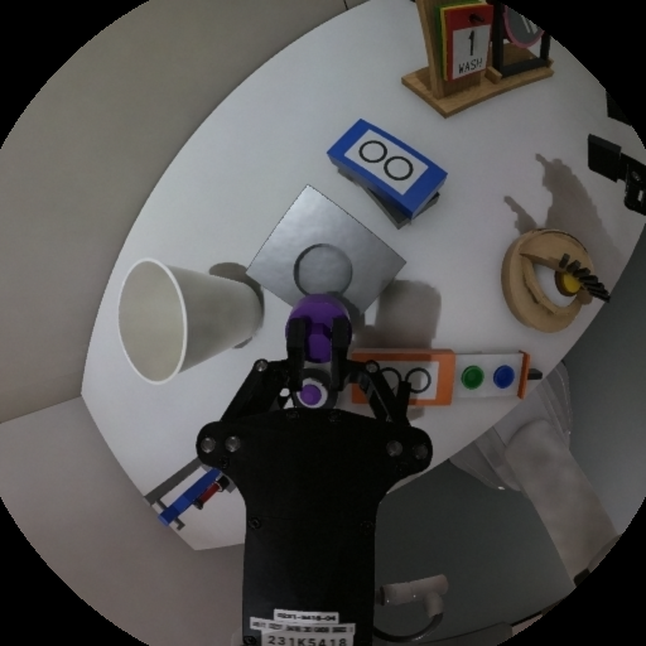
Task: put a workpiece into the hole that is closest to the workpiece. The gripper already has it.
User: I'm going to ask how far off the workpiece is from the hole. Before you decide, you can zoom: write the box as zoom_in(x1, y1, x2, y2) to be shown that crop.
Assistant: zoom_in(230, 200, 430, 400)
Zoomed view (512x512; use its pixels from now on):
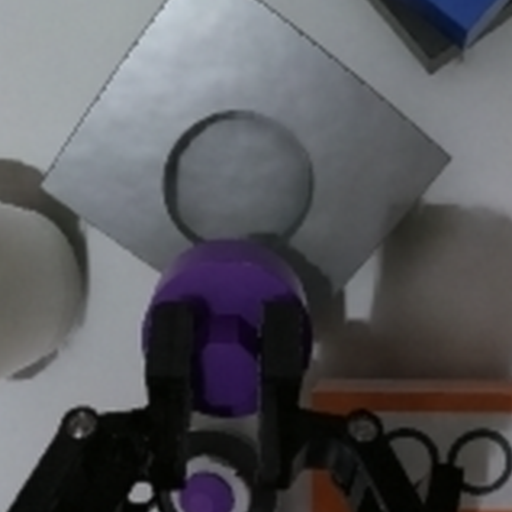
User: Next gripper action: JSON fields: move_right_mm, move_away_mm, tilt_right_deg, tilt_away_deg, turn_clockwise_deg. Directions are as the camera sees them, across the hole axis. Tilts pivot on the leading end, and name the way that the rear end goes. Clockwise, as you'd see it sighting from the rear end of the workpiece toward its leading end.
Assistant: {"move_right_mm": -0.3, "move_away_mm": -26.2, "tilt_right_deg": 0, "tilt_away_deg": 1, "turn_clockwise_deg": 0}
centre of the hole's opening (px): (237, 186)
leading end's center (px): (228, 313)
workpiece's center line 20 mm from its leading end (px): (226, 348)
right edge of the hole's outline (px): (313, 192)
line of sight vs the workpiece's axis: 22°
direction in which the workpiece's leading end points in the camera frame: [0.01, -0.38, 0.93]
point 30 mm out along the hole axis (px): (235, 212)
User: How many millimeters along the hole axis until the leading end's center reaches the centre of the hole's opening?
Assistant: Unclear when looking along the axis: probably 24 to 42 mm. A side view would settle it.
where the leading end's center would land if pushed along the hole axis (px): (231, 277)
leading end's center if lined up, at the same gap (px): (236, 208)
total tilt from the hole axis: 1°
